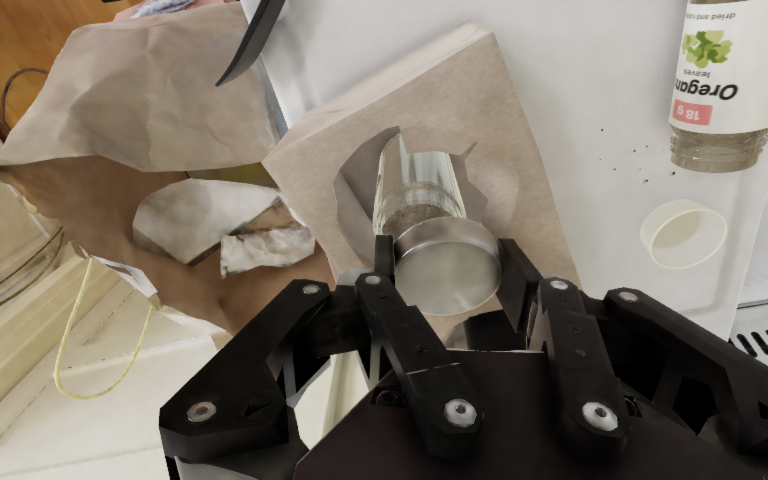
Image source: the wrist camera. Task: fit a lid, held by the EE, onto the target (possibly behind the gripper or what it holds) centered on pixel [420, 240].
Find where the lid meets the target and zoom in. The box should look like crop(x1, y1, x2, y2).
crop(320, 160, 580, 420)
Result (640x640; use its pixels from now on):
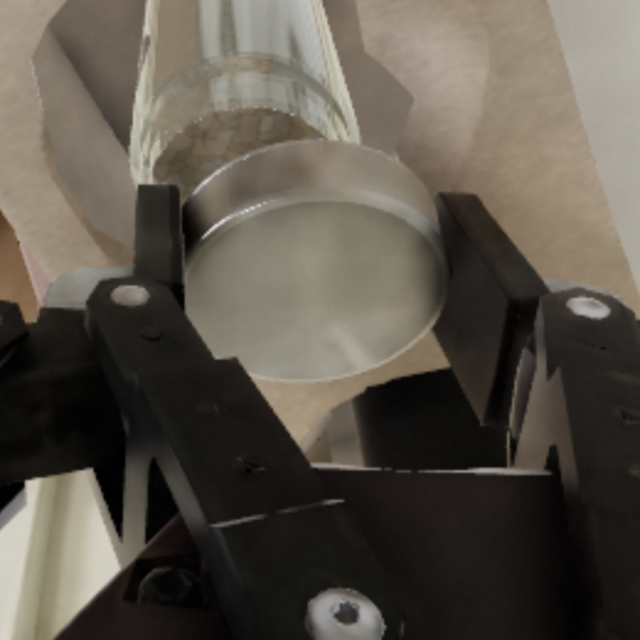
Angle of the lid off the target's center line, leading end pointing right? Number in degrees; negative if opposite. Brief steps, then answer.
Leading end at [303, 242]
10 mm back along its center line: [310, 284]
If it were straight, that would be at [308, 277]
The difference has a component of 0.6 px right
At about 6.26 px/mm, that's 0.6 / 6.26 = 0.1 mm
Its tail end leans asin(0.1 / 10) = 1° that way, so its leading end points left
Answer: -1
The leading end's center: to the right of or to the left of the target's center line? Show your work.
Leading end at [303, 242], target at [247, 198]
Gap along the axis ≈ 9.0 mm
Pushed straight on, it lands at [298, 213]
Its miss has a component of 48.5 px right
Scale that way ≈ 5.71 px/mm
Offset = 48.5 / 5.71 = 8.5 mm
Answer: Right
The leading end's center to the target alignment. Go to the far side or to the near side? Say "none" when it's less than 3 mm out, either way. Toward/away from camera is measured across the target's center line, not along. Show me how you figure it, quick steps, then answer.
Leading end at [303, 242], target at [247, 198]
Gap along the axis ≈ 9.0 mm
Pushed straight on, it lands at [298, 213]
Its miss has a component of 21.1 px to the far side
Scale that way ≈ 4.78 px/mm
Offset = 21.1 / 4.78 = 4.4 mm
Answer: Near side
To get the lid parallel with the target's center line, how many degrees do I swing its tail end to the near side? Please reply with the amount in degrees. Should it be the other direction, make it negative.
9
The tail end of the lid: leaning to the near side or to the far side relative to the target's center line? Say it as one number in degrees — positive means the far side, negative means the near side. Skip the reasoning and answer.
9
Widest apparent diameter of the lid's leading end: 267 px
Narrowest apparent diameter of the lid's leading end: 190 px
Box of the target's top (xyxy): [137, 98, 359, 286]
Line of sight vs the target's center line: 32°
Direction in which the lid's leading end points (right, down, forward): [-0.01, -0.66, 0.76]
